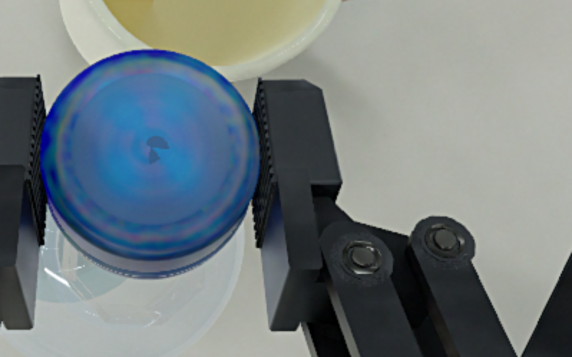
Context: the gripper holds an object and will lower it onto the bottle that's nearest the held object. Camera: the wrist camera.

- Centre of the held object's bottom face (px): (147, 180)
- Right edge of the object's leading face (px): (246, 176)
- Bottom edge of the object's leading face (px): (148, 280)
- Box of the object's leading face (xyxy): [47, 88, 246, 280]
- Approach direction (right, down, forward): [-0.17, 0.01, 0.99]
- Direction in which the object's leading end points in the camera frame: [-0.01, 0.29, 0.96]
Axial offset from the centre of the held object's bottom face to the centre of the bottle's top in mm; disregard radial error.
Can't tell exactly from nearly end-on: about 12 to 27 mm. A look from the side would settle it.
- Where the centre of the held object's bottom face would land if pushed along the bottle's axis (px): (131, 179)
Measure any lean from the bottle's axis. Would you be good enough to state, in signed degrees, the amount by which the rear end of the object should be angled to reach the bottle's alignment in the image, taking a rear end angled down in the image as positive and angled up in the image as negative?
+16°
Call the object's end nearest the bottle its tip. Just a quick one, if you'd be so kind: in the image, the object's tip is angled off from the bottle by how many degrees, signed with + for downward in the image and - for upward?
+16°
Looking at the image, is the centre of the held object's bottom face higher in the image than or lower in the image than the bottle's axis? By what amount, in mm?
13.3 mm higher
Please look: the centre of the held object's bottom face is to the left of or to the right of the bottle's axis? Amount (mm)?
1.5 mm left
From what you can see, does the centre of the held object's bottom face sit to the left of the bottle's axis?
Yes
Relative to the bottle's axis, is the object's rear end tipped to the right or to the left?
Left
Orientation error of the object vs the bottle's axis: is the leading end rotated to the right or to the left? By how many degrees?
9° right
